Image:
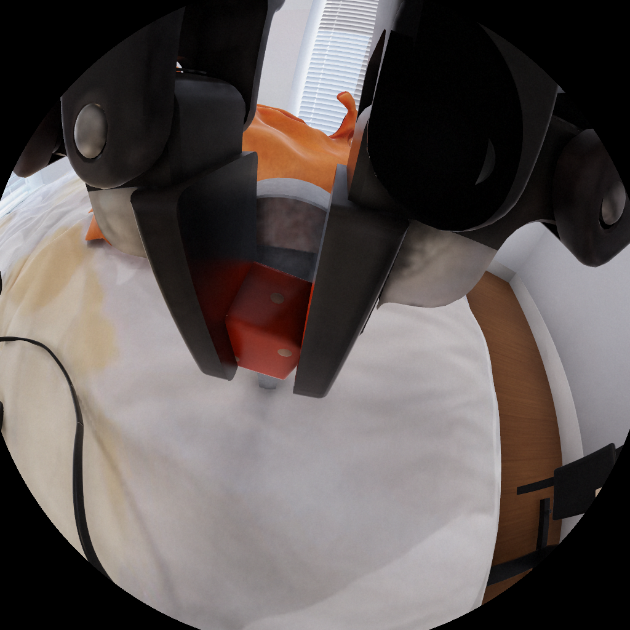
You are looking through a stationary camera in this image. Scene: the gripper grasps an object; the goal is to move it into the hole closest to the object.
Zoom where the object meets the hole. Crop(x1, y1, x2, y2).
crop(200, 220, 370, 390)
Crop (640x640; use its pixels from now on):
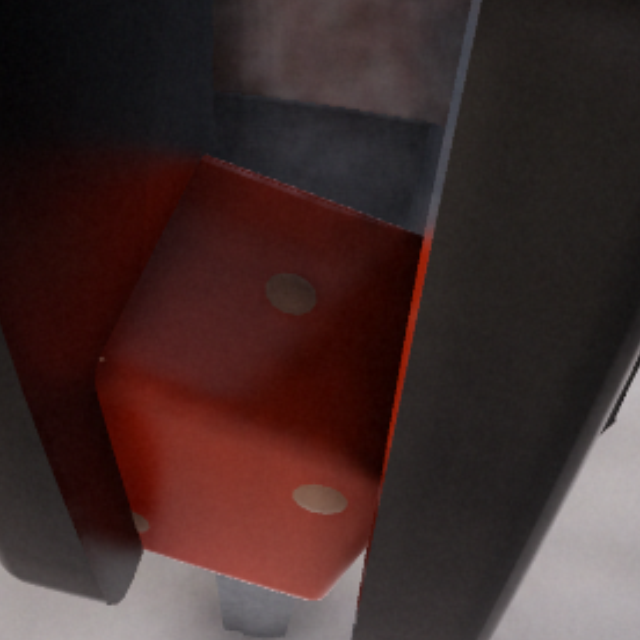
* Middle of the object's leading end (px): (283, 282)
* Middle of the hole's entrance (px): (291, 214)
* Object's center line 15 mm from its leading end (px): (220, 492)
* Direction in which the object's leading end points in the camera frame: [0.10, -0.75, 0.65]
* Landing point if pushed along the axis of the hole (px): (294, 213)

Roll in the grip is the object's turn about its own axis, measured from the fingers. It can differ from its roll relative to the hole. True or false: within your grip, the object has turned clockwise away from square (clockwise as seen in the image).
True

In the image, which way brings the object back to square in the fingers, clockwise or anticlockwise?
anticlockwise

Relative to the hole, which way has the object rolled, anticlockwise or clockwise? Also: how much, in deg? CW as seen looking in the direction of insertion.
Clockwise, 11.7°

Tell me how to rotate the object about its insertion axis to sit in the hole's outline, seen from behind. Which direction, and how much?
Counterclockwise, 11.7 degrees

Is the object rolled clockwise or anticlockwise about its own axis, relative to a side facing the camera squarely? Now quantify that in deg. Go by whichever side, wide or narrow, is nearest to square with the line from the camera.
Clockwise, 3.8°

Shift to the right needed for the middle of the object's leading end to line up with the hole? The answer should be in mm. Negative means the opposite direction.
-0.2

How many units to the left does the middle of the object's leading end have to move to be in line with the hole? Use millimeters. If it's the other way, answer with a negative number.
0.2
